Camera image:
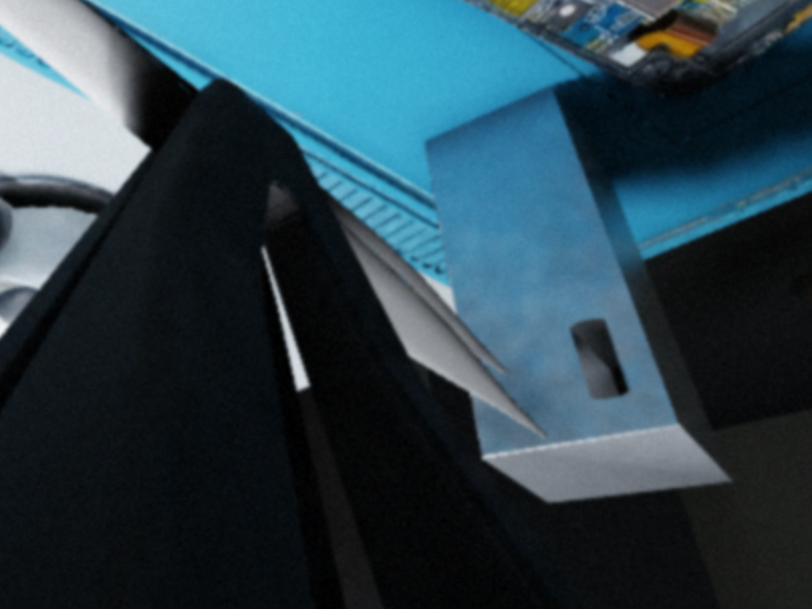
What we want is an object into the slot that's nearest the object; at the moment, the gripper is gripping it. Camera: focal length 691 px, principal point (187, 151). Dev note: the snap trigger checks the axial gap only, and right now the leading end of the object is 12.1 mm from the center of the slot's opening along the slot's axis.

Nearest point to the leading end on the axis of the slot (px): (574, 333)
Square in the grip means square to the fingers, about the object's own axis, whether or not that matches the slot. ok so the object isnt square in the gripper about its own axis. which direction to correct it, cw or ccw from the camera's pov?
cw
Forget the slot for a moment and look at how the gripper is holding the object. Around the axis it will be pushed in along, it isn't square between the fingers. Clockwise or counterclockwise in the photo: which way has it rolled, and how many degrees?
counterclockwise, 15 degrees
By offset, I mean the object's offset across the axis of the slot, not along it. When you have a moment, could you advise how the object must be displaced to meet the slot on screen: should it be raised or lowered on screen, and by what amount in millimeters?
Raised, 10 mm
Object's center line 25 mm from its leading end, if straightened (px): (465, 354)
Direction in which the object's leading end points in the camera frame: [0.68, 0.53, 0.52]
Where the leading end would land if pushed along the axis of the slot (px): (553, 426)
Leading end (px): (528, 405)
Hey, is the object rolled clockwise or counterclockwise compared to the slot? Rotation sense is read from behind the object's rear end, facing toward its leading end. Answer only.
Counterclockwise
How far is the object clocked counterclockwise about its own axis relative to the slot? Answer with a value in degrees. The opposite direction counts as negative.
18
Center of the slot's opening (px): (597, 357)
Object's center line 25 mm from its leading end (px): (466, 355)
